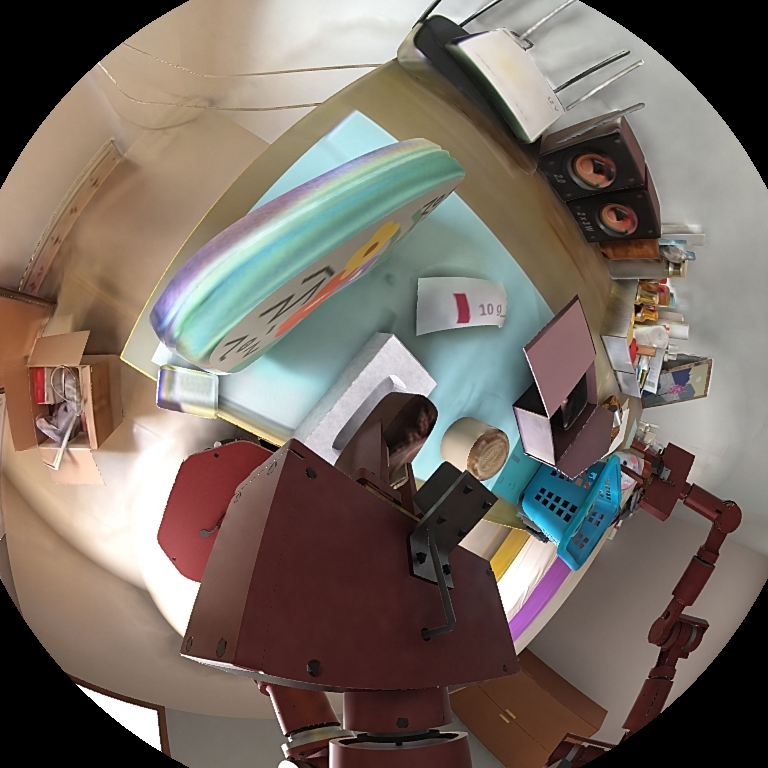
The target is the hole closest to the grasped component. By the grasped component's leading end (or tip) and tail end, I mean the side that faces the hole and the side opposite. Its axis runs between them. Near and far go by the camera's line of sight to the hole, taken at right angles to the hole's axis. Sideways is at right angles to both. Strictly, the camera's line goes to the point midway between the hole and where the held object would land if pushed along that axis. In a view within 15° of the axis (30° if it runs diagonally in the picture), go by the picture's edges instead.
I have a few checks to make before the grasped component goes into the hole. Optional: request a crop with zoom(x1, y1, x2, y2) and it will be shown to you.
zoom(270, 340, 490, 560)
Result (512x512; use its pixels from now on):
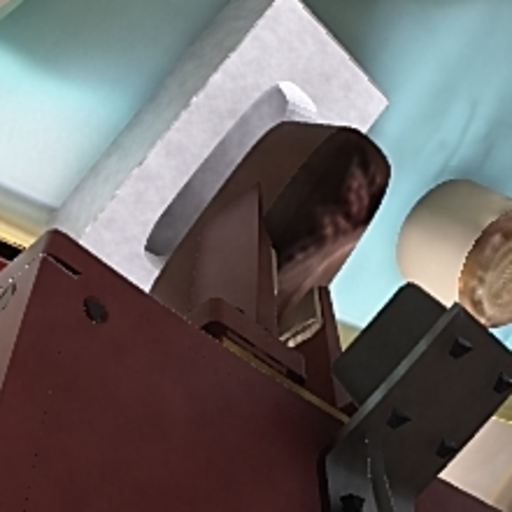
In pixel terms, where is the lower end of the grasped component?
(237, 233)
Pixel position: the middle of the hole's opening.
(233, 182)
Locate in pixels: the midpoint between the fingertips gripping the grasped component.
(259, 231)
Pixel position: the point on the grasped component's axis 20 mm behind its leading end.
(265, 246)
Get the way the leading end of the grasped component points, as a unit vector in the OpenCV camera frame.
[-0.43, -0.03, 0.90]
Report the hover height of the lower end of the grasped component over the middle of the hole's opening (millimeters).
26.2
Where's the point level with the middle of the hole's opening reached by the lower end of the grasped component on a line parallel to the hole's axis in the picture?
(206, 205)
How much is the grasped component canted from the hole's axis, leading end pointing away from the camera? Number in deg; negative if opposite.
8
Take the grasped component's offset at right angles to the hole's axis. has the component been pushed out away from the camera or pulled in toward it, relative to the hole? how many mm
pulled in toward the camera, 2.7 mm
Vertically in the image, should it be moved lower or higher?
Higher
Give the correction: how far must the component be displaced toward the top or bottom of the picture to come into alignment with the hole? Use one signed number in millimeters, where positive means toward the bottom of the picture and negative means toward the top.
-12.2 mm
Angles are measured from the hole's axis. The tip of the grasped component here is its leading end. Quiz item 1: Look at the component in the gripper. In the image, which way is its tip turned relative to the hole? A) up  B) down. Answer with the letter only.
B
